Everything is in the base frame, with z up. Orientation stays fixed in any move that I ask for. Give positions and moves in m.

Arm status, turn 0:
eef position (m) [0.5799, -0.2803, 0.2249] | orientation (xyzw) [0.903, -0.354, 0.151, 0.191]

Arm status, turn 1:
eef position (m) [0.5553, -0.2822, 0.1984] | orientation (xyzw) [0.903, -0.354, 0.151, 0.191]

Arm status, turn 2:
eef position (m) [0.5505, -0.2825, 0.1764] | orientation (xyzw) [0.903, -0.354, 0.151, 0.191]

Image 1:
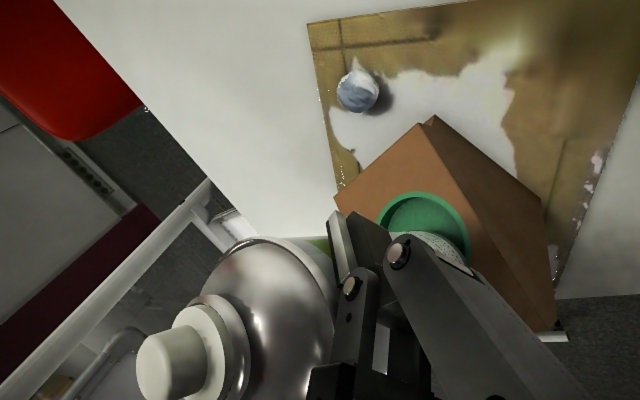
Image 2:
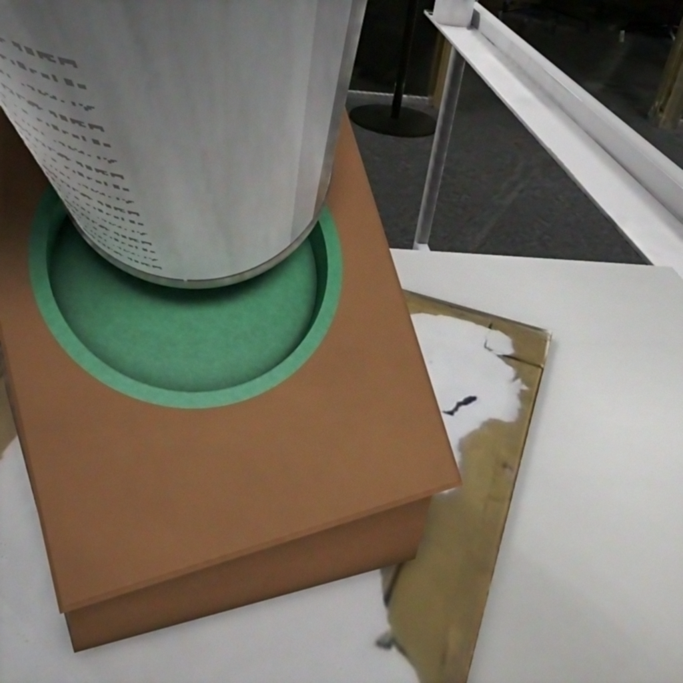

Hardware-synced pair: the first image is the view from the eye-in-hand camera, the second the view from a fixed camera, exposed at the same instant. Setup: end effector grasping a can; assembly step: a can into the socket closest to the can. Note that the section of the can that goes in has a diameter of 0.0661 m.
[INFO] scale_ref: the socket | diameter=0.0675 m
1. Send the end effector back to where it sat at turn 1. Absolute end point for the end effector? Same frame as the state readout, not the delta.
[0.5553, -0.2822, 0.1984]
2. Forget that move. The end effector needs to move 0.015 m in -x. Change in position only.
[-0.0150, 0.0000, 0.0000]
